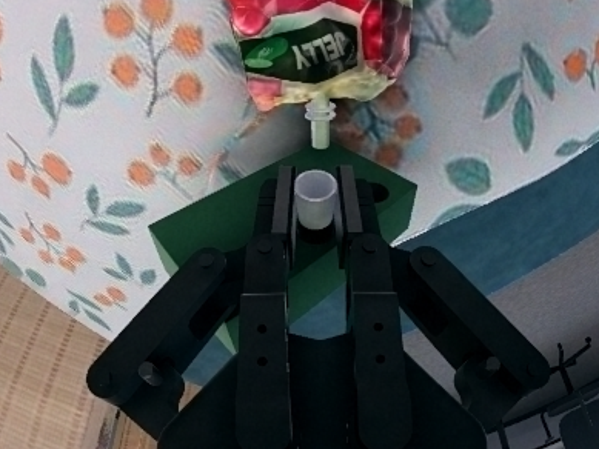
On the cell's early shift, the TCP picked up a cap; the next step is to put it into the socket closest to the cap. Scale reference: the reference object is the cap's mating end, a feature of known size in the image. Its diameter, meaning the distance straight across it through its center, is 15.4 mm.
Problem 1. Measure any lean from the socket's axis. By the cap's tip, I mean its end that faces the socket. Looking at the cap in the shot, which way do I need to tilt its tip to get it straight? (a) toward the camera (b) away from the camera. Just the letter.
a
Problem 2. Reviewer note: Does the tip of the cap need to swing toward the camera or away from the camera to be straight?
The tip needs to swing 10° toward the camera.
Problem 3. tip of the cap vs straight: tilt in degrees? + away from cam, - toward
+10°
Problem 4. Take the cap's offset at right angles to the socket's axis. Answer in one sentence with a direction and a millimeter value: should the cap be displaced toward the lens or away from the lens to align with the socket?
It should be displaced 2 mm away from the lens.
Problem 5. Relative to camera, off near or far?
Near
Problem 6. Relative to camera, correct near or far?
Far
